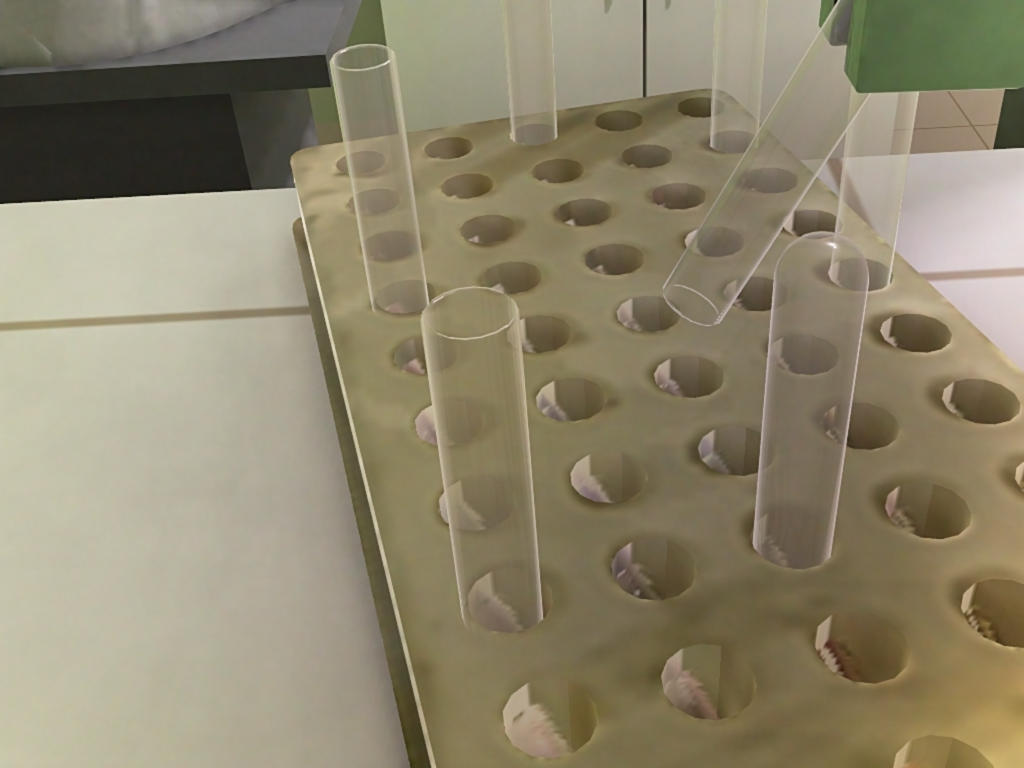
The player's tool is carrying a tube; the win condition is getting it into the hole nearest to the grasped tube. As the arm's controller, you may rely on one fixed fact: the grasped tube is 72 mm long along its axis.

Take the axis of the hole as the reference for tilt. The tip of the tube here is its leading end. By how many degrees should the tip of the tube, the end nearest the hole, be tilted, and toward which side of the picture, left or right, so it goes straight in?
27° to the right
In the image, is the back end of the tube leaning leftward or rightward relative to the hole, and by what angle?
Rightward, 27°
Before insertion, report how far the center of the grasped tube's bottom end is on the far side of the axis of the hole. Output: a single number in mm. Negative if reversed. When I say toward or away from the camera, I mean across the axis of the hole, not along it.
1
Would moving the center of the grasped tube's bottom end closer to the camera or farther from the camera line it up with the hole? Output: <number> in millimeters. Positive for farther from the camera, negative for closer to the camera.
-1
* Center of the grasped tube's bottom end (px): (691, 305)
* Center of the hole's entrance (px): (689, 376)
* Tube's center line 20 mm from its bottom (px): (752, 209)
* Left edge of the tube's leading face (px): (661, 291)
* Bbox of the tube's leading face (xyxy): [661, 283, 720, 327]
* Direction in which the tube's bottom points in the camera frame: [-0.40, 0.73, 0.56]
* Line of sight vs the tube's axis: 64 degrees
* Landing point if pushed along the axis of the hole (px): (689, 374)
